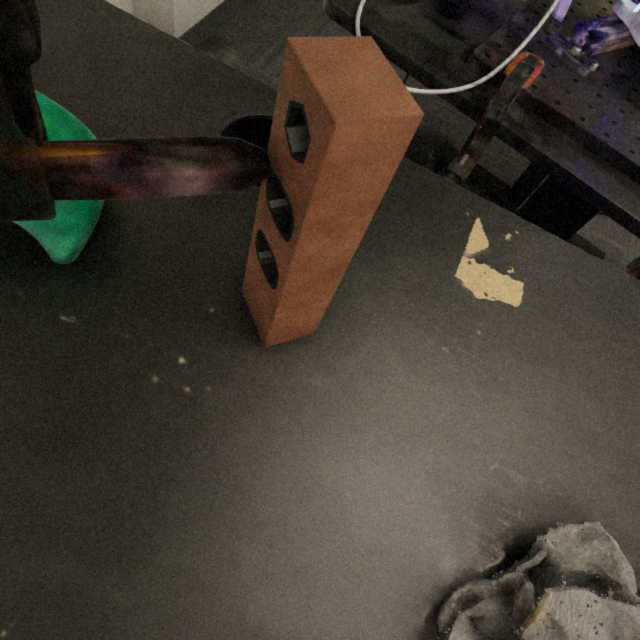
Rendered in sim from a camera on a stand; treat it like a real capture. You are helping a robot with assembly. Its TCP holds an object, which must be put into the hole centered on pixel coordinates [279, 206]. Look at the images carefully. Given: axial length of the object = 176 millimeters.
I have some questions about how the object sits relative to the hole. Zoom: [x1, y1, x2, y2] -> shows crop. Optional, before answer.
[60, 0, 360, 300]
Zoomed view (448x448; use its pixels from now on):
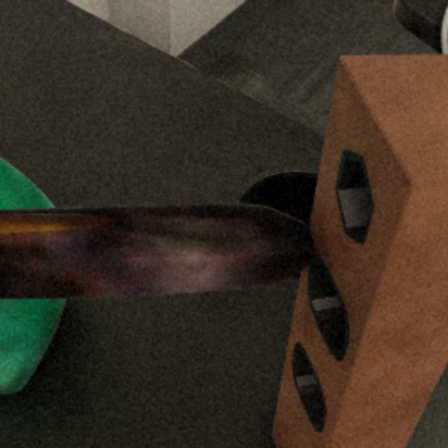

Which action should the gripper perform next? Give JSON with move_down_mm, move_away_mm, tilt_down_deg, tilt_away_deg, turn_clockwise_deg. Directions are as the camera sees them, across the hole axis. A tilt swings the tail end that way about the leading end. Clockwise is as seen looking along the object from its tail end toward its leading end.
{"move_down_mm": 17.0, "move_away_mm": 0.0, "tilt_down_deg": 6, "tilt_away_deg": -3, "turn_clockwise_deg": 0}

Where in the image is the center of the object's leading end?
[308, 244]

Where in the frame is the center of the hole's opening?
[327, 308]

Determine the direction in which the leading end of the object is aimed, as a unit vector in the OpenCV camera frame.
[0.92, -0.14, 0.36]

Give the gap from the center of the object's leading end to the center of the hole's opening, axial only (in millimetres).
2.3 mm

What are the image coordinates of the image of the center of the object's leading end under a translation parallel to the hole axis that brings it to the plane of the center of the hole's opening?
[316, 243]

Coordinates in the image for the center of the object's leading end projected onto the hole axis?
[319, 309]

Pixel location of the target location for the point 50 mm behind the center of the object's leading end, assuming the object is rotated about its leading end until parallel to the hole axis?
[110, 268]
